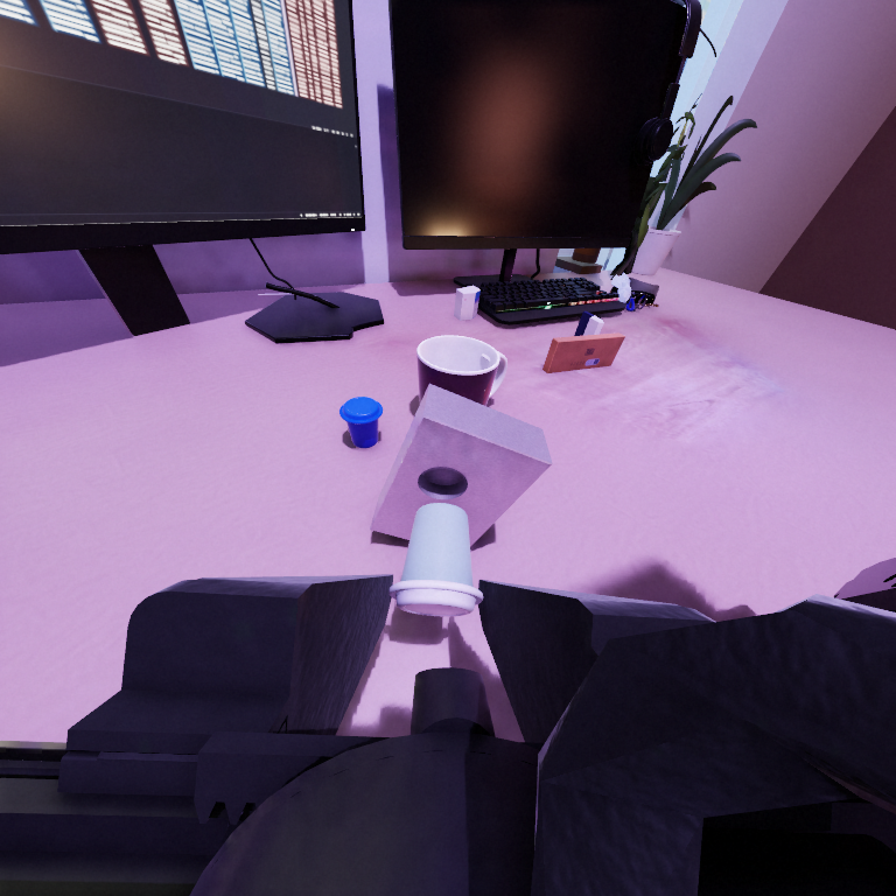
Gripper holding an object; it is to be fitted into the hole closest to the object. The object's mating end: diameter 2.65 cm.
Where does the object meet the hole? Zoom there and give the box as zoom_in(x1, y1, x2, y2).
zoom_in(340, 390, 600, 650)
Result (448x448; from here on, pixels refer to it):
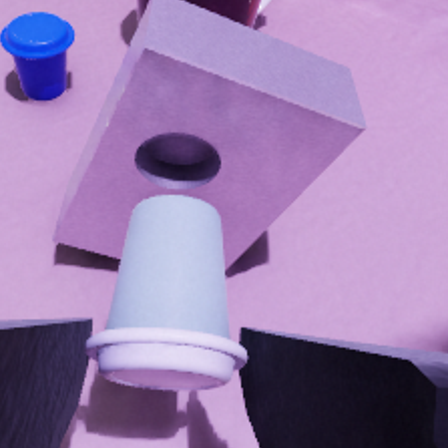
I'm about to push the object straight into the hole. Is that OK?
Not yet. Tilt the object's back end 10 degrees towards the camera, pivoting on its leading end. Shift the object 1 mm left and 4 mm away from the camera. Then slide it straight in.
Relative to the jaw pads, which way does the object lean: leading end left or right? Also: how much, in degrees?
1 degree right
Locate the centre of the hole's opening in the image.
(177, 162)
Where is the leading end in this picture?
(176, 213)
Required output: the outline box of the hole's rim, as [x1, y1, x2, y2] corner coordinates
[134, 132, 220, 189]
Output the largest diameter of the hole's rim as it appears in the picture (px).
86
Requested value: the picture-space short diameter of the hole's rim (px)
56
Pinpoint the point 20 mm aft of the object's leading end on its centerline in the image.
(171, 285)
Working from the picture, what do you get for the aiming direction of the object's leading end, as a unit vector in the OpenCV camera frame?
[0.05, -0.79, 0.61]
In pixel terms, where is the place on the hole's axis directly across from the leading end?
(172, 221)
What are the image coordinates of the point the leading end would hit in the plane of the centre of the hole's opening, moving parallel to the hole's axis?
(181, 153)
